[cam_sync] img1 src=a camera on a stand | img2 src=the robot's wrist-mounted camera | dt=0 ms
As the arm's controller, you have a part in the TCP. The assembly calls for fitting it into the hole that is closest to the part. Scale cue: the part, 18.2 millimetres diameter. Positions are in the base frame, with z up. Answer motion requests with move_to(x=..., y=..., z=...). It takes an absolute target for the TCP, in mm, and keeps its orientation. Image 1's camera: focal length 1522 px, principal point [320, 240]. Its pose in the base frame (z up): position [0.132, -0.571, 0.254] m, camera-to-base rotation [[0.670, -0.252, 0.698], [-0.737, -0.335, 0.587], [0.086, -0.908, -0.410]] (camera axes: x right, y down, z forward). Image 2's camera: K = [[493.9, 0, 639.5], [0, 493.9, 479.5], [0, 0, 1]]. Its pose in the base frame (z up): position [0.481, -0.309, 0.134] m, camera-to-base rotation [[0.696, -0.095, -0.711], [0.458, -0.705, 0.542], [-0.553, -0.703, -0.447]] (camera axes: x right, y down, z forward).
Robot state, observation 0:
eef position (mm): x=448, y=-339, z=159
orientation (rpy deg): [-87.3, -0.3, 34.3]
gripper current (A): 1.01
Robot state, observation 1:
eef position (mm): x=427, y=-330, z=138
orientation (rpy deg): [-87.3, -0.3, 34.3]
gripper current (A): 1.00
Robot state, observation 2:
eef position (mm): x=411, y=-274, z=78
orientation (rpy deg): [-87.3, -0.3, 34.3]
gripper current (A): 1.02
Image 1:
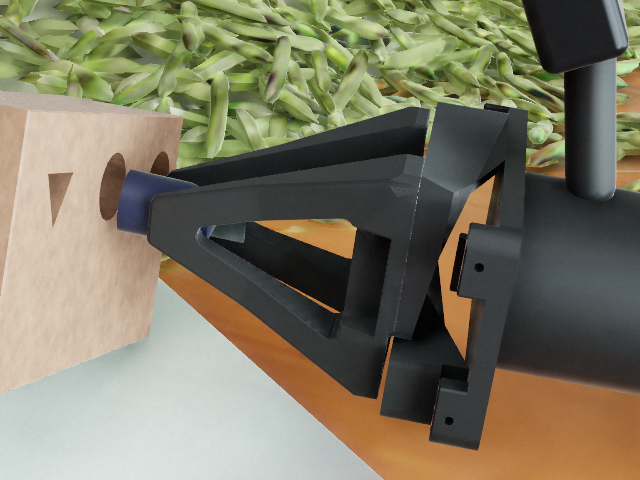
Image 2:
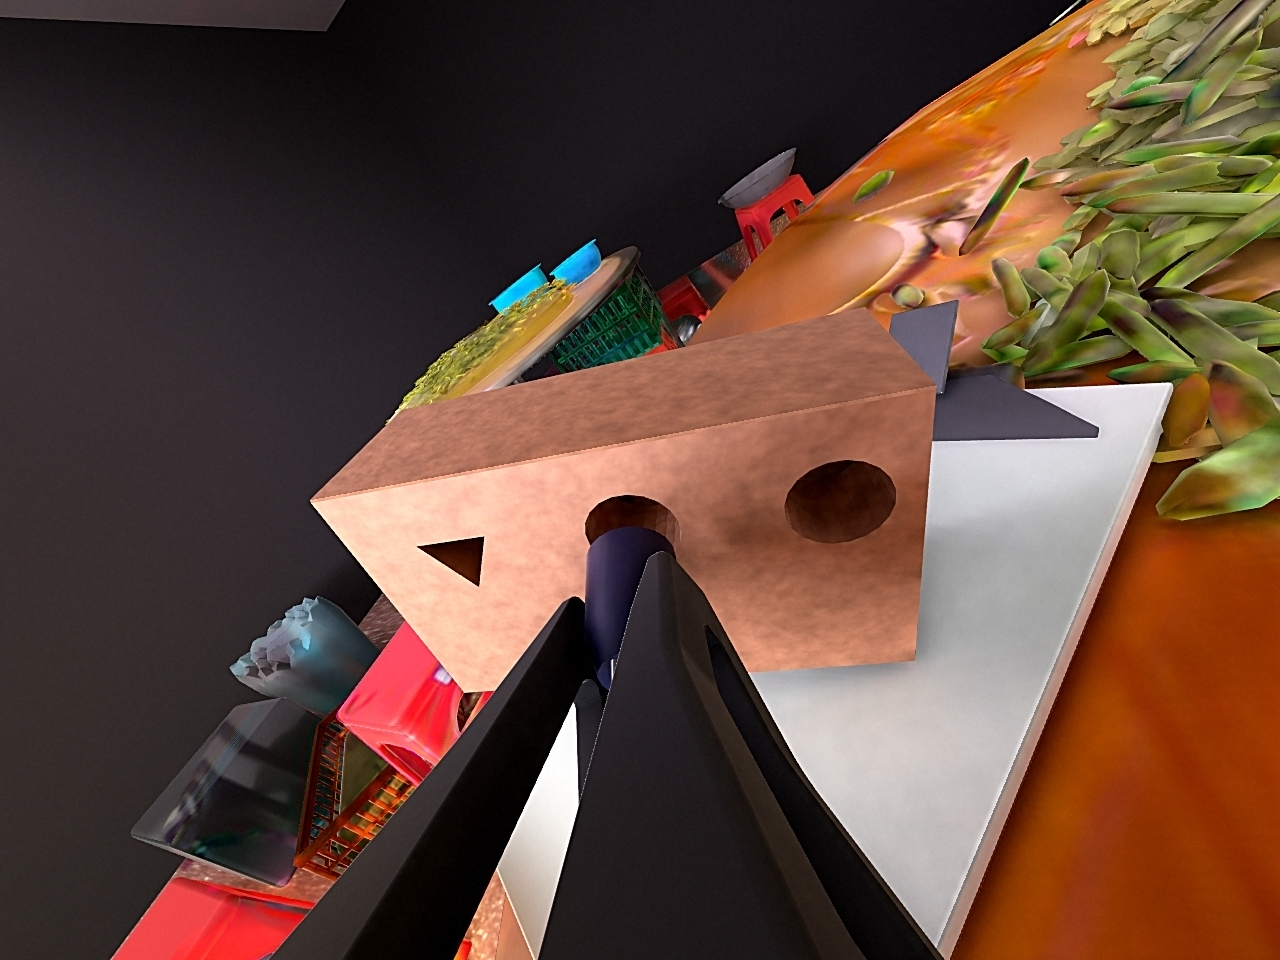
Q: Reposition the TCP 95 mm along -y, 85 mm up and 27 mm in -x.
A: move_to(x=384, y=-369, z=163)
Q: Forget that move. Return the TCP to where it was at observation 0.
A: move_to(x=448, y=-339, z=159)
